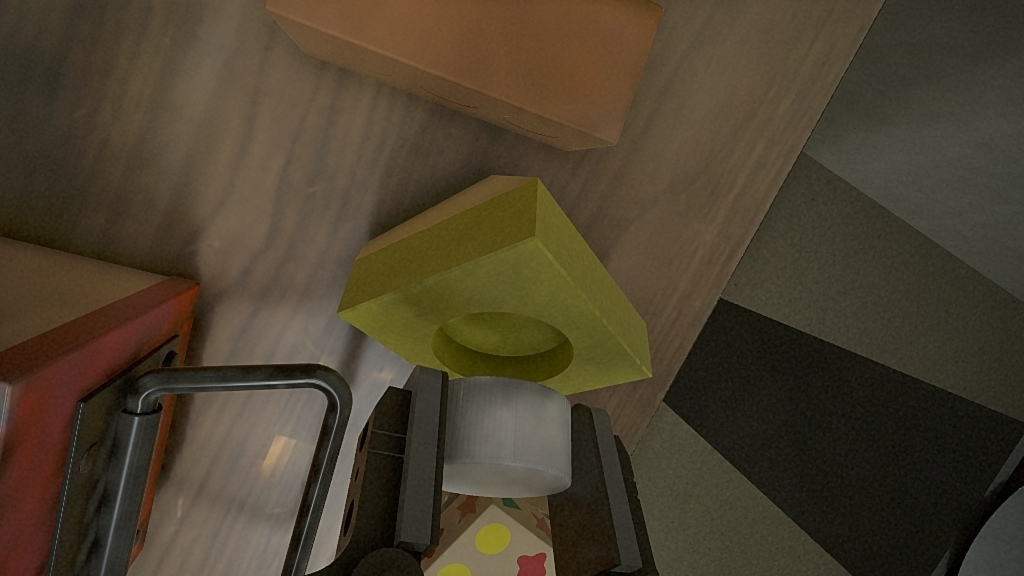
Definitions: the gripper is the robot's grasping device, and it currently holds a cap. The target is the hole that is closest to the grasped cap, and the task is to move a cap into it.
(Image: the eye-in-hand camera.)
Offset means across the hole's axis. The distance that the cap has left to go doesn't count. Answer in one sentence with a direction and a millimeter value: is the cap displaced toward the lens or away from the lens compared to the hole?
It is displaced 13 mm toward the lens.

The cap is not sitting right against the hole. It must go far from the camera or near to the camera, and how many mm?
Far from the camera, by 13 mm.

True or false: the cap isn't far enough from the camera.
True

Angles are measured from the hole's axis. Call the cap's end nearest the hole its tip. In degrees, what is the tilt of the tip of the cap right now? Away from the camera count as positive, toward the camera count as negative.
-4.5°

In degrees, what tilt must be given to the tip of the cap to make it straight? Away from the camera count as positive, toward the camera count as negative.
+4.5°

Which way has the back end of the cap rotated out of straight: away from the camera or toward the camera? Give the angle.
Away from the camera, 4.5°
